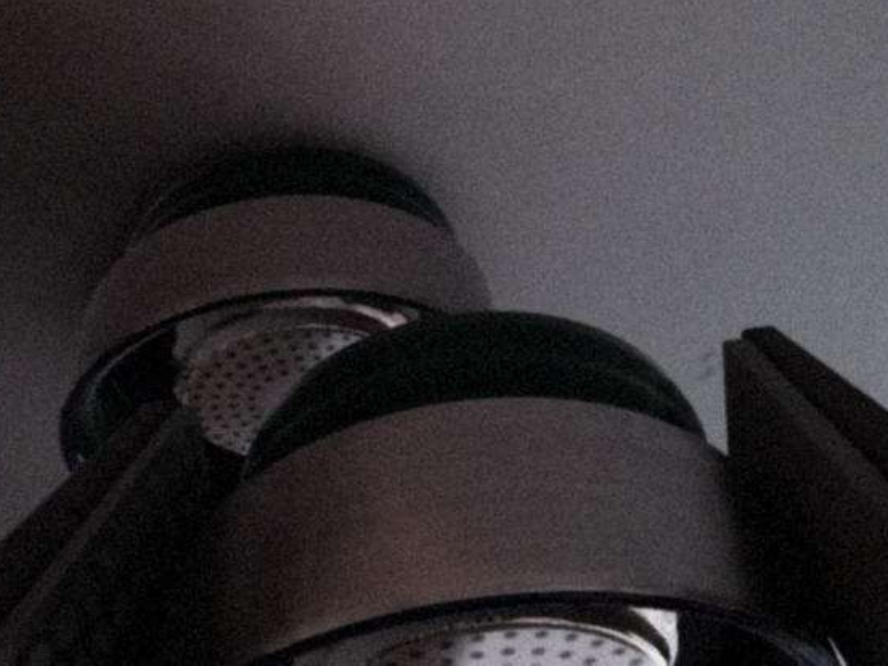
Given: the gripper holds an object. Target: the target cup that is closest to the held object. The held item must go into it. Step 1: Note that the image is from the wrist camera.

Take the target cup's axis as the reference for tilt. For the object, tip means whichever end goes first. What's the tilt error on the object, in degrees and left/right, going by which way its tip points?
7° right
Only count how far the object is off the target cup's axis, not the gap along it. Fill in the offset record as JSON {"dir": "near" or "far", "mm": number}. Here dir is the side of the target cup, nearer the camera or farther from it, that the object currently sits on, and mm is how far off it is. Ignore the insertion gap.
{"dir": "near", "mm": 13.2}
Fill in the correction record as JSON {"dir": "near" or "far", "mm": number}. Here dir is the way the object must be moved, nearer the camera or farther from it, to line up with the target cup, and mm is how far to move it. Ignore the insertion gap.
{"dir": "far", "mm": 13.2}
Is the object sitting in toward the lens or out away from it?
in
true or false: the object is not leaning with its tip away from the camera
false
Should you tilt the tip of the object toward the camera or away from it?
toward
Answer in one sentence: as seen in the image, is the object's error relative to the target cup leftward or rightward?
Its error is rightward.
